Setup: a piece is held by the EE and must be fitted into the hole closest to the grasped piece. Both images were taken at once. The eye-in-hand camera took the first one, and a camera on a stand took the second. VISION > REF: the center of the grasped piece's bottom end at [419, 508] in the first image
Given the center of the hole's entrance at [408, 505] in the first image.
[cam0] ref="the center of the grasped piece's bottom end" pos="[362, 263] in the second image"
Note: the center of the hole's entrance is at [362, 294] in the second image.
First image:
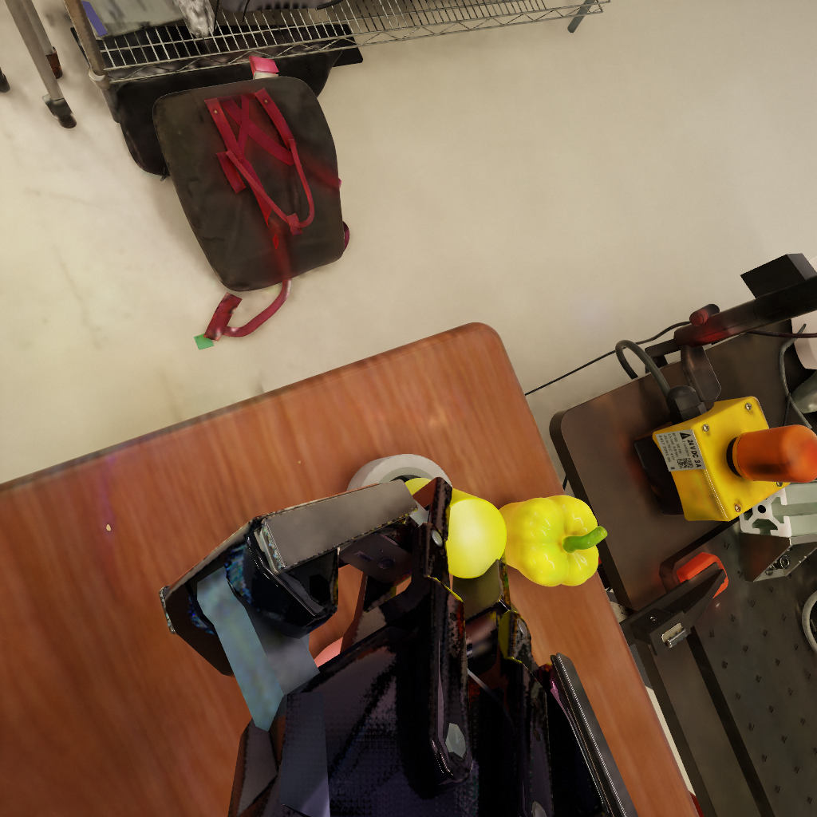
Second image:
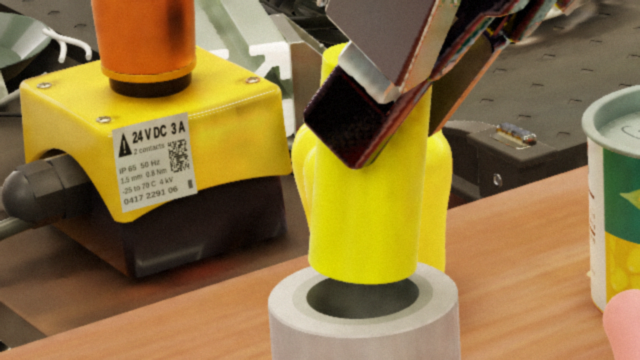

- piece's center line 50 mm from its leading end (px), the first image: [461, 532]
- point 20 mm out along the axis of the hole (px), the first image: [421, 507]
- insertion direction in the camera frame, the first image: [-0.29, 0.15, 0.94]
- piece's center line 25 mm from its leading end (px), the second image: [368, 176]
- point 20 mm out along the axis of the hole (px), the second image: [358, 226]
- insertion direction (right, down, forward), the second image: [0.06, 0.93, 0.38]
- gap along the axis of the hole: 7.6 mm
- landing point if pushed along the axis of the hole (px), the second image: [364, 289]
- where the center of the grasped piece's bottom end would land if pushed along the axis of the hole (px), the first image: [414, 507]
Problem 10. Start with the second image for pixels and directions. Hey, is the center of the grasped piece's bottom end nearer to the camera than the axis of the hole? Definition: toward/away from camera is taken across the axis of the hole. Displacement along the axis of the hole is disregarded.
no
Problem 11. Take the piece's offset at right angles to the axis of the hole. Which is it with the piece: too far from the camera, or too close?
Too far from the camera, 3.2 mm.
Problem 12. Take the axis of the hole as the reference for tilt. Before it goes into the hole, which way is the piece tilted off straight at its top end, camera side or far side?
Far side
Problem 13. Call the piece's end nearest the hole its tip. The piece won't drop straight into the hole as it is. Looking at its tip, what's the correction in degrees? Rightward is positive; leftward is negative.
+7.0°
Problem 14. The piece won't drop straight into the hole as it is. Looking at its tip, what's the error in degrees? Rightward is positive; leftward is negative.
-7.0°
